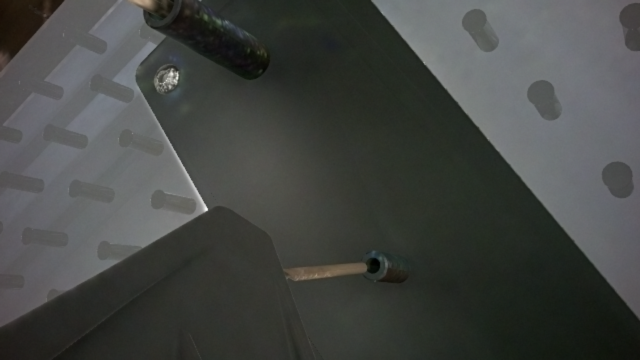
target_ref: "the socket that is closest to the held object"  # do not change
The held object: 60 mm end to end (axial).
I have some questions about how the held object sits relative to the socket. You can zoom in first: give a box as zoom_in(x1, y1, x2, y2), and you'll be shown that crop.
zoom_in(300, 210, 400, 310)
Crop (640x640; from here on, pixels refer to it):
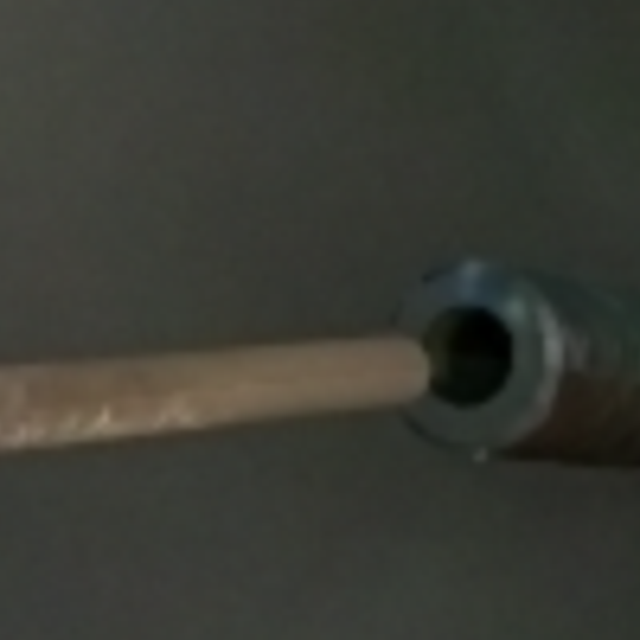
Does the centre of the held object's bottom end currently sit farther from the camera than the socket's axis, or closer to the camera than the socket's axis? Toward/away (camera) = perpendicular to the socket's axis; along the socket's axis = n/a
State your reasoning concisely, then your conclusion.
Leading end at (401, 369), socket at (466, 356)
Gap along the axis ≈ 0.8 mm
Pushed straight in, it lands at (410, 371)
Its miss has a component of 53.9 px farther from the camera
Scale that way ≈ 27.71 px/mm
Offset = 53.9 / 27.71 = 1.9 mm
Answer: farther
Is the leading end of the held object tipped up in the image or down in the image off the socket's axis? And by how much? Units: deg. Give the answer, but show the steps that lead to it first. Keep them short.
Leading end at (401, 369)
20 mm back along its center line: (130, 397)
If it were straight, that would be at (124, 330)
The difference has a component of 65.4 px down in the image
At about 34.72 px/mm, that's 65.4 / 34.72 = 1.9 mm
Its tail end leans asin(1.9 / 20) = 5° that way, so its leading end points up in the image
Answer: up, 5 deg
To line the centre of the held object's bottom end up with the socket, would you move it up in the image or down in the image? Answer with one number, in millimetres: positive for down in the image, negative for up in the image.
-0.8
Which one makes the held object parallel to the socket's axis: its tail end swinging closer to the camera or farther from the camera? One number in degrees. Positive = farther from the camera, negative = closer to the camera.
+1
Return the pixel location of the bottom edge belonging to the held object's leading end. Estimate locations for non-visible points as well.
(397, 404)
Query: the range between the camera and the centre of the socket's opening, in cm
14.3 cm
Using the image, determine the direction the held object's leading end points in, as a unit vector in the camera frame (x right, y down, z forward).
[0.45, 0.08, 0.89]
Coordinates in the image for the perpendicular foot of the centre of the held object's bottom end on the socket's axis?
(457, 354)
